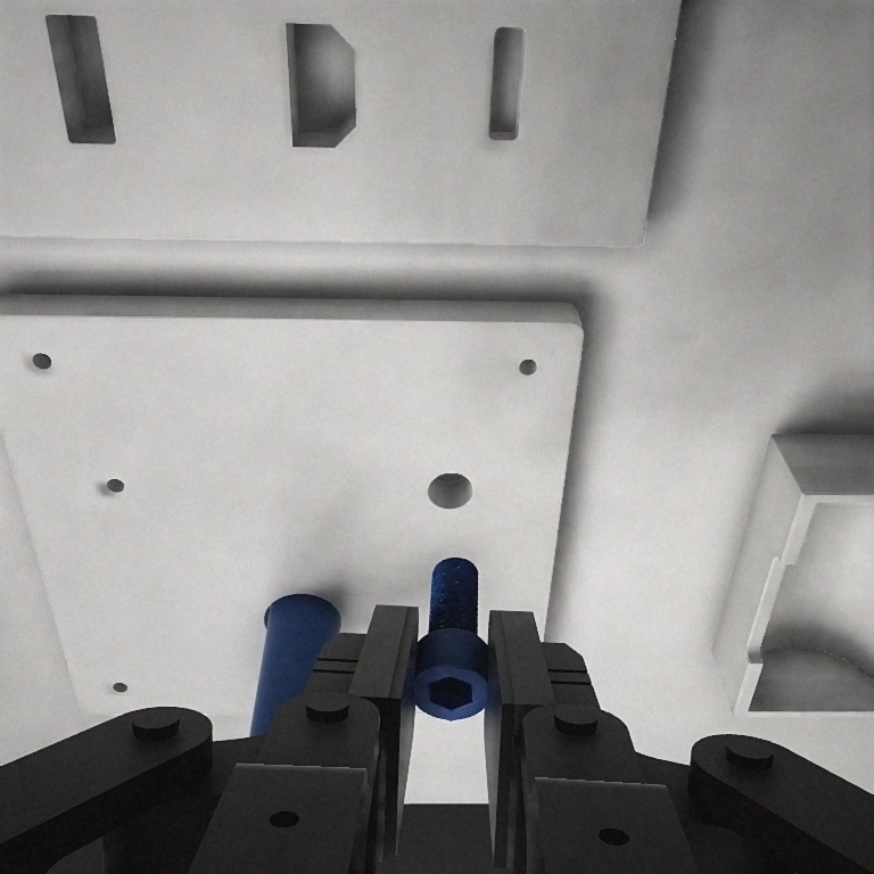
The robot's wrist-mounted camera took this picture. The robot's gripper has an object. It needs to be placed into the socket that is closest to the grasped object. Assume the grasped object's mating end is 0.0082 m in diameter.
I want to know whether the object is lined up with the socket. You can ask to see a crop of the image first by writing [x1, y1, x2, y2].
[300, 410, 640, 750]
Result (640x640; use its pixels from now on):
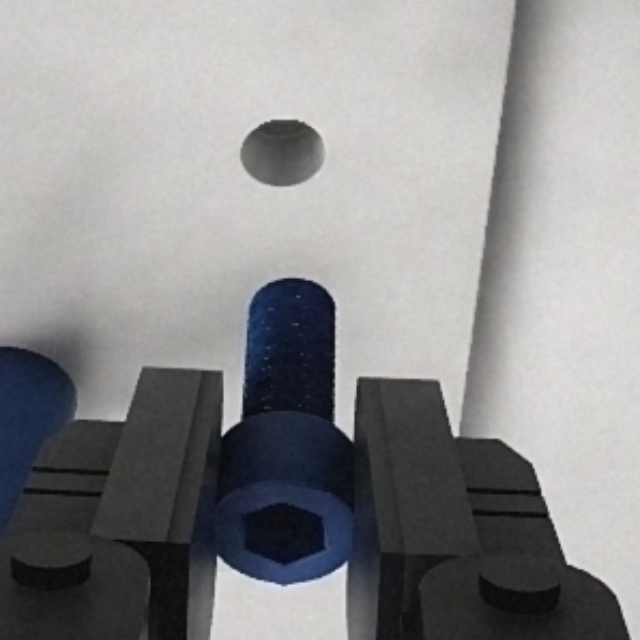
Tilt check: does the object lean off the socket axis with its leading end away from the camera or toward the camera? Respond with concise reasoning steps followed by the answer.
Leading end at (292, 306)
20 mm back along its center line: (286, 460)
If it were straight, that would be at (301, 465)
The difference has a component of 5.3 px toward the camera
At about 7.9 px/mm, that's 5.3 / 7.9 = 0.7 mm
Its rear end leans asin(0.7 / 20) = 2° that way, so its leading end points away from the camera
So: away
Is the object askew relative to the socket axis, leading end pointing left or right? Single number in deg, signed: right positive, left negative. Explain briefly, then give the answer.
Leading end at (292, 306)
20 mm back along its center line: (286, 460)
If it were straight, that would be at (301, 465)
The difference has a component of 14.5 px left
At about 11.54 px/mm, that's 14.5 / 11.54 = 1.3 mm
Its rear end leans asin(1.3 / 20) = 4° that way, so its leading end points right
So: 4
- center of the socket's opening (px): (283, 153)
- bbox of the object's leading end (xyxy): [249, 273, 335, 338]
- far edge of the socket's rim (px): (285, 186)
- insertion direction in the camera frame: [-0.02, -0.58, 0.82]
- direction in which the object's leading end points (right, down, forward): [0.04, -0.55, 0.83]
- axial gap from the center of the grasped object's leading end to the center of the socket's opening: 26.7 mm
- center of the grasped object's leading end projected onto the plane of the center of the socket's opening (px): (282, 136)
